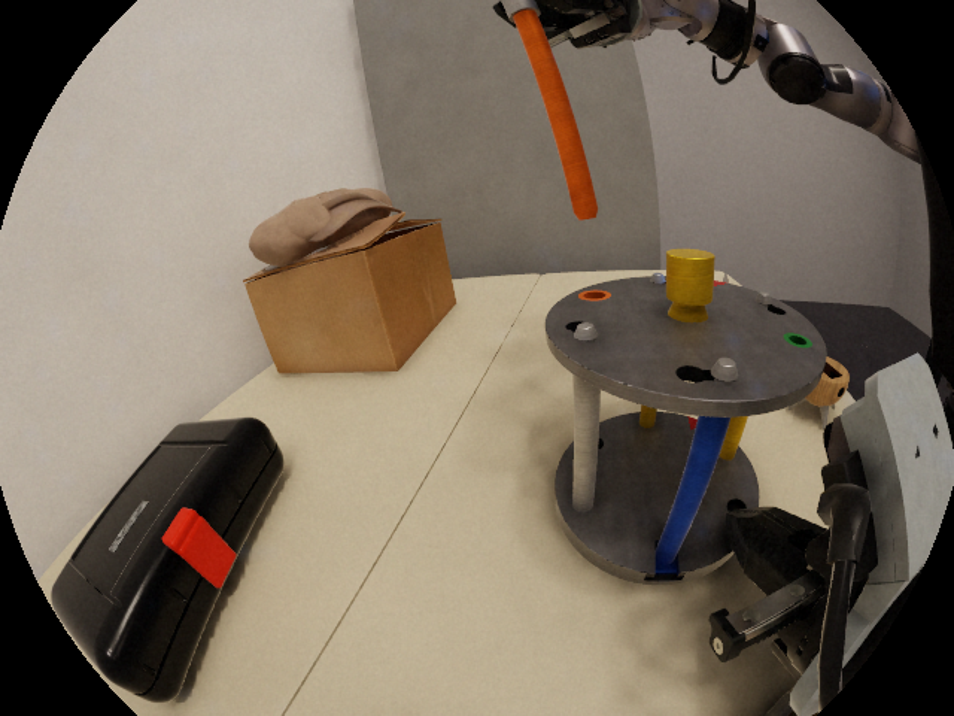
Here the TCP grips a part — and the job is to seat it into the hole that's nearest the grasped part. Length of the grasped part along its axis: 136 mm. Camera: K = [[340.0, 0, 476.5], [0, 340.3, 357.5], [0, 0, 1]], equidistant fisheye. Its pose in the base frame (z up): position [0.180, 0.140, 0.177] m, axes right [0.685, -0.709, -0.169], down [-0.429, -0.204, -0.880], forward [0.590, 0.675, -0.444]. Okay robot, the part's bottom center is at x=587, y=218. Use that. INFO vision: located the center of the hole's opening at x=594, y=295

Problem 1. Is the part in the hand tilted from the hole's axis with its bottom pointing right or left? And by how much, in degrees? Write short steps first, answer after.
Bottom at x=587, y=218
50 mm back along its center line: x=561, y=119
If it were straight, that would be at x=573, y=116
The difference has a component of 11.7 px left
At about 2.14 px/mm, that's 11.7 / 2.14 = 5.5 mm
Its upper end leans asin(5.5 / 50) = 6° that way, so its bottom points right
=> Right, 6°
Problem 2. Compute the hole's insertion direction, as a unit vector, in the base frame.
[0.00, 0.00, -1.00]
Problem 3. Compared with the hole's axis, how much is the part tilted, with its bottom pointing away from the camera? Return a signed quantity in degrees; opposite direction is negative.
-2
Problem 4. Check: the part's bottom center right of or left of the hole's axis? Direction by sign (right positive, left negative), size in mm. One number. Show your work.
Bottom at x=587, y=218, hole at x=594, y=295
Gap along the axis ≈ 41.8 mm
Pushed straight in, it lands at x=593, y=301
Its miss has a component of 1.2 px left
Scale that way ≈ 1.89 px/mm
Offset = 1.2 / 1.89 = 0.6 mm
=> -0.6
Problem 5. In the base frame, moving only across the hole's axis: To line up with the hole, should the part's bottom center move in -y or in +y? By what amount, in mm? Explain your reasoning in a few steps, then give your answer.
Move right ≈ 0.6 mm, along [0.44, -0.90, 0.00]
Move away from the camera ≈ 9.5 mm, along [0.90, 0.44, 0.00]
y: 0.6 × -0.9 + 9.5 × 0.44 = 3.6 mm
=> +y, 3.6 mm
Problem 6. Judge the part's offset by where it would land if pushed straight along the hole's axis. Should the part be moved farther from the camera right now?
Yes
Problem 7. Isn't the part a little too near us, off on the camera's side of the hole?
Yes
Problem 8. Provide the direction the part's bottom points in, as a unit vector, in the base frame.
[0.02, -0.11, -0.99]
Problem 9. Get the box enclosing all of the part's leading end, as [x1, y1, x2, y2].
[577, 216, 597, 220]
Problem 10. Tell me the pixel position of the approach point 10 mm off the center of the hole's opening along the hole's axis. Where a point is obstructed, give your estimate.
x=593, y=277
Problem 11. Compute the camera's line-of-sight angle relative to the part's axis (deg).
87°
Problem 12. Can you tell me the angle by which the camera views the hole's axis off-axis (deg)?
72°
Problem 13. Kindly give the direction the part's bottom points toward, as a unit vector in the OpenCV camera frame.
[0.26, 0.89, 0.38]
